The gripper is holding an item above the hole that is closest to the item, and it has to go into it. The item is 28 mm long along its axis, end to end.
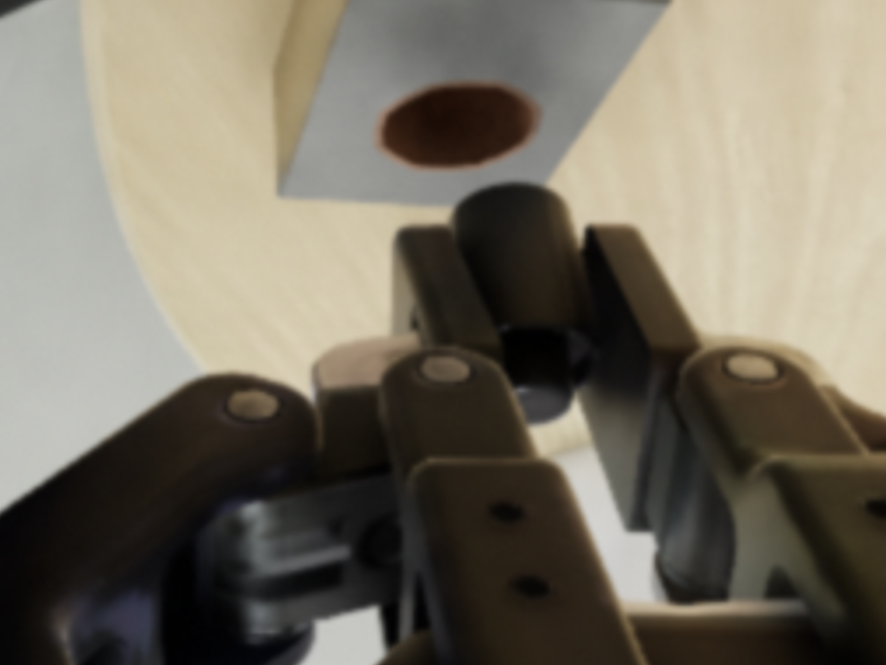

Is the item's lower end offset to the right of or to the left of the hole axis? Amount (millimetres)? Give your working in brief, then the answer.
Leading end at (508, 221), hole at (456, 128)
Gap along the axis ≈ 15.2 mm
Pushed straight in, it lands at (496, 121)
Its miss has a component of 40.1 px to the right
Scale that way ≈ 7.56 px/mm
Offset = 40.1 / 7.56 = 5.3 mm
Answer: 5.3 mm right
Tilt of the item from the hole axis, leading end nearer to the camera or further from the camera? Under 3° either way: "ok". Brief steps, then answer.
If it were straight, the item would be seen about 62° from end-on
It's seen about 51° from end-on
Its tail end leans 62 - 51 = 11° nearer to the camera, so its leading end points further from the camera
Answer: further
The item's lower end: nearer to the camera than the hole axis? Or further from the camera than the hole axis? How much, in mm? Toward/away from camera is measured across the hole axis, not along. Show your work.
Leading end at (508, 221), hole at (456, 128)
Gap along the axis ≈ 15.2 mm
Pushed straight in, it lands at (496, 121)
Its miss has a component of 1.5 px nearer to the camera
Scale that way ≈ 3.97 px/mm
Offset = 1.5 / 3.97 = 0.4 mm
Answer: 0.4 mm nearer
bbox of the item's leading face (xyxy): [446, 180, 571, 258]
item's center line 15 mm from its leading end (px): (520, 315)
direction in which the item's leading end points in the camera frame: [0.02, -0.80, 0.60]
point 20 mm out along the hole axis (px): (470, 260)
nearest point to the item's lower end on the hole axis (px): (467, 227)
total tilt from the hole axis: 11°
